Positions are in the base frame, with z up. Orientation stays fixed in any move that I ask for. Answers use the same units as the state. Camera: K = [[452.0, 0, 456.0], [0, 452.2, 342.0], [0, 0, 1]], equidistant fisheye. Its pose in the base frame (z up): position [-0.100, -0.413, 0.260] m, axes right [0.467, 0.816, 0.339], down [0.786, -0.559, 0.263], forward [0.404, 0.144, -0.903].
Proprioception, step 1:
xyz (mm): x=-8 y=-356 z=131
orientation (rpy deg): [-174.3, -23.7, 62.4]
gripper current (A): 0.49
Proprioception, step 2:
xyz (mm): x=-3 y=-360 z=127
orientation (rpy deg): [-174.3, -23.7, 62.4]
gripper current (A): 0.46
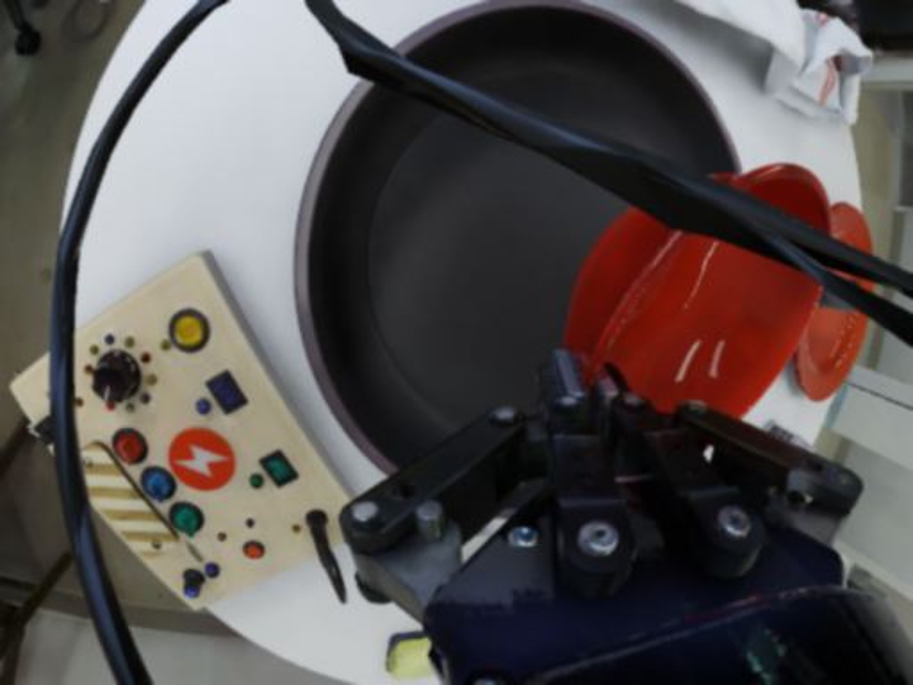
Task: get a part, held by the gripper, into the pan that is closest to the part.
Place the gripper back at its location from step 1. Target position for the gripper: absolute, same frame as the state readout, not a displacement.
x=-8 y=-356 z=131
